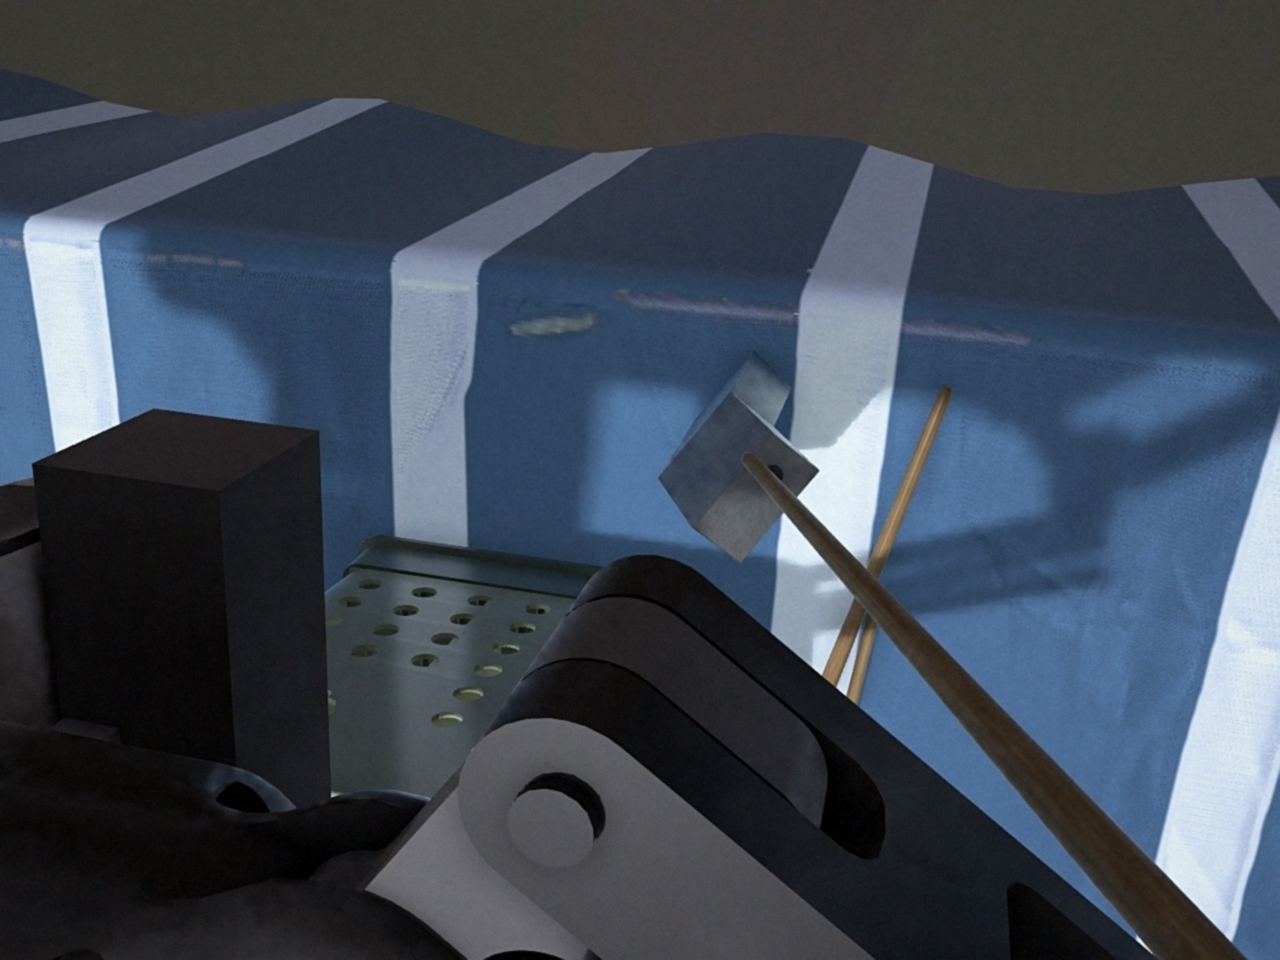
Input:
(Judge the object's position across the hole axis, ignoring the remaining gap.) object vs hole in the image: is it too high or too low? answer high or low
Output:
high
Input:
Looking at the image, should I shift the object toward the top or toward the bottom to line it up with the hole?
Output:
Shift it toward the bottom of the image.
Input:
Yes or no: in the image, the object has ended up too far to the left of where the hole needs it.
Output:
Yes
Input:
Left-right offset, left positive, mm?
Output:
7.4 mm
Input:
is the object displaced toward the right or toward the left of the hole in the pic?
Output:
toward the left
